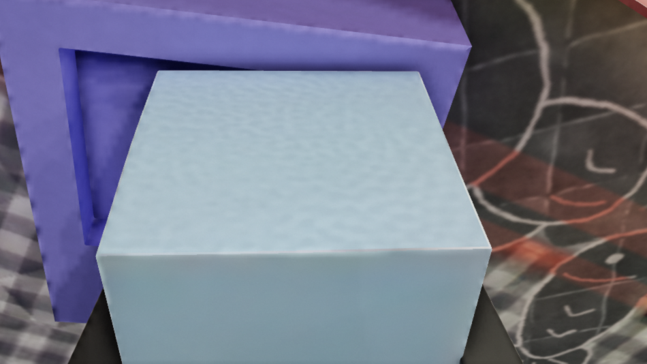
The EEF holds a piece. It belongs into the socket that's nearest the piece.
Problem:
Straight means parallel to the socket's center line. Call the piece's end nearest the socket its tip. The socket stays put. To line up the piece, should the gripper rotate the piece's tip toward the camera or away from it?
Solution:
Rotate the tip 5° toward the camera.

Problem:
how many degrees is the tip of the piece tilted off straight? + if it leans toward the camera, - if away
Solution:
-5°

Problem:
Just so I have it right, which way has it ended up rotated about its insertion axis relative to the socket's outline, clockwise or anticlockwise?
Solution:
Anticlockwise

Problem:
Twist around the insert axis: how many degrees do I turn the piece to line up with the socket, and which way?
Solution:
7°, clockwise

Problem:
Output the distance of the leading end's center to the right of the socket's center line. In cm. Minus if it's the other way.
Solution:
2.3

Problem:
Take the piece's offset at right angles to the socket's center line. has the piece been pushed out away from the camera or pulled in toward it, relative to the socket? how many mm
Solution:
pulled in toward the camera, 4 mm

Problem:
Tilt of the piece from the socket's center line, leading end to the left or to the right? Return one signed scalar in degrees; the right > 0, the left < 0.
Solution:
-1

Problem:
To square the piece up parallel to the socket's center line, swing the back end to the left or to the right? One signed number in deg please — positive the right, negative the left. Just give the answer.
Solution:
-1

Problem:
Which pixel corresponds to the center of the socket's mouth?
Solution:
(199, 170)

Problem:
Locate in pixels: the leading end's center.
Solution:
(289, 177)

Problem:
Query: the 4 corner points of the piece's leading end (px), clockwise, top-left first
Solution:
(156, 69), (419, 70), (392, 261), (183, 264)

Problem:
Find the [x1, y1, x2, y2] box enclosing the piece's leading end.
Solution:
[156, 69, 419, 264]

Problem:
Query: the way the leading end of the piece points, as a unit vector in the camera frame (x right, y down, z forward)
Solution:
[-0.05, -0.58, 0.81]

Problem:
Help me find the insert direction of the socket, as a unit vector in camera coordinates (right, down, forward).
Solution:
[-0.03, -0.65, 0.76]

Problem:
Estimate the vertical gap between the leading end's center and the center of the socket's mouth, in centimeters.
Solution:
0.4

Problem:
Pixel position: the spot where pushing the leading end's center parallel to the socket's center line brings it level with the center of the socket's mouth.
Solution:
(289, 166)

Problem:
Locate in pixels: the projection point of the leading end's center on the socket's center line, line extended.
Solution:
(197, 181)

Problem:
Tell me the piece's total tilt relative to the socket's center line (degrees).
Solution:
5
